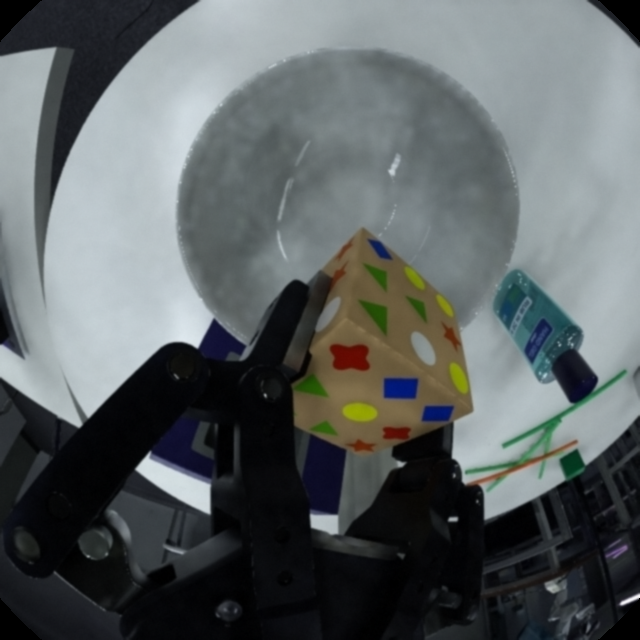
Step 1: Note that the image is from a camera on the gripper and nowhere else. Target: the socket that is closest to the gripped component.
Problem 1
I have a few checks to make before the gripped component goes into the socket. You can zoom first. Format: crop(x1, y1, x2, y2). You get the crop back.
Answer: crop(130, 220, 490, 580)
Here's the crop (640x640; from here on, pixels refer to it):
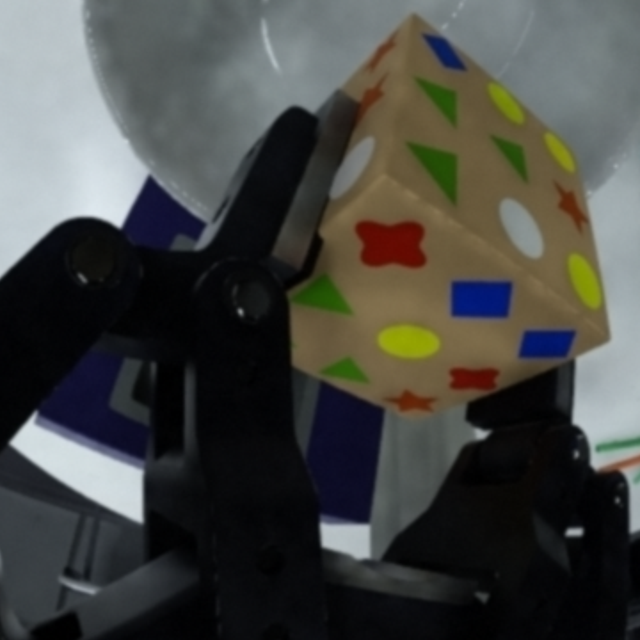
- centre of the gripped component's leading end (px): (342, 285)
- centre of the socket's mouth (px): (234, 354)
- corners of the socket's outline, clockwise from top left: (185, 250), (320, 315), (290, 458), (128, 399)
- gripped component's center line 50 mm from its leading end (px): (494, 168)
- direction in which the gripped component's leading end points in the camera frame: [-0.56, 0.55, 0.62]
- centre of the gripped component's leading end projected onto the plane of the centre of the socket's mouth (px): (236, 355)
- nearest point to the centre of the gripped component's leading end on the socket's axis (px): (340, 284)
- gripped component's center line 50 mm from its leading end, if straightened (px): (493, 177)
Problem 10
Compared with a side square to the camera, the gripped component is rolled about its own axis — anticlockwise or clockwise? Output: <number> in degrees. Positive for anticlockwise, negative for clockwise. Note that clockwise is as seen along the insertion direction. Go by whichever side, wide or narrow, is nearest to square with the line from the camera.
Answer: 32
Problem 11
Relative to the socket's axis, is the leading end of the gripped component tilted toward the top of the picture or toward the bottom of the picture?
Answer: down
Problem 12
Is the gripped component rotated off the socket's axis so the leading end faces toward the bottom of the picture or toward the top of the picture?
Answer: down
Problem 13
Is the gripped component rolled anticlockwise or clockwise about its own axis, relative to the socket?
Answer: clockwise
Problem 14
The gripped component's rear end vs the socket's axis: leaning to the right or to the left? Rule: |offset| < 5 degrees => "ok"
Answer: ok
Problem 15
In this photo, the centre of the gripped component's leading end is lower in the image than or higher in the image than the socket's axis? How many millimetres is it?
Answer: 0 mm
